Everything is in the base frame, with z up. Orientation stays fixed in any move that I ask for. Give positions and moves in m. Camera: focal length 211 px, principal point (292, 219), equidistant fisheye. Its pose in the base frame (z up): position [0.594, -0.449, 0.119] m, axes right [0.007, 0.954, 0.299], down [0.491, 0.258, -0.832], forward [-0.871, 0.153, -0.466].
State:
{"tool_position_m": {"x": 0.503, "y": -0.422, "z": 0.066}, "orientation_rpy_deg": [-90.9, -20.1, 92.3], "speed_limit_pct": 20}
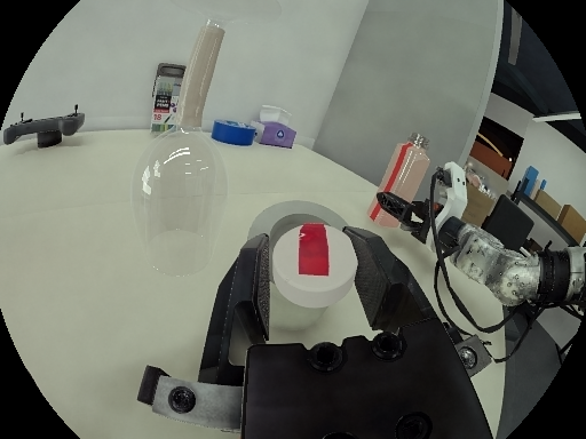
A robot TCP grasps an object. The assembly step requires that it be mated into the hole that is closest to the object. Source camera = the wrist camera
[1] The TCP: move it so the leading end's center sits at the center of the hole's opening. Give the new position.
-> {"x": 0.479, "y": -0.426, "z": 0.067}
